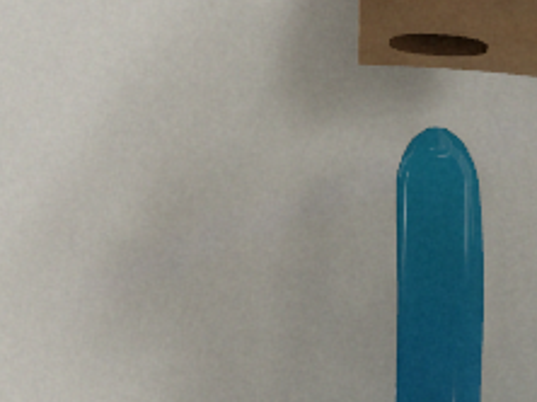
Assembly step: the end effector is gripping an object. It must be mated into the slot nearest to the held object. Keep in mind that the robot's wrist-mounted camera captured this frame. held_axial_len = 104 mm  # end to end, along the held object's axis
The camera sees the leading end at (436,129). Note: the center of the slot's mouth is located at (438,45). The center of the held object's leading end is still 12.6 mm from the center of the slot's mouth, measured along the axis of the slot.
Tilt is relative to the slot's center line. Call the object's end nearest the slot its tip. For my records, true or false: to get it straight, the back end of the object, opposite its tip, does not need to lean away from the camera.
True
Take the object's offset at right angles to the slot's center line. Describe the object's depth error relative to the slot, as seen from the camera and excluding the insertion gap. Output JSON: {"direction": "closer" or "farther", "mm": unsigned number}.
{"direction": "farther", "mm": 3.3}
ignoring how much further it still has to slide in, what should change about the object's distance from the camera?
make it closer
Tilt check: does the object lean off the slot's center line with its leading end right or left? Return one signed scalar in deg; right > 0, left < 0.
0
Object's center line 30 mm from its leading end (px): (438,337)
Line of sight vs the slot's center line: 57°
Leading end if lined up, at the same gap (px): (439,119)
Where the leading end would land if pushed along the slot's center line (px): (436,56)
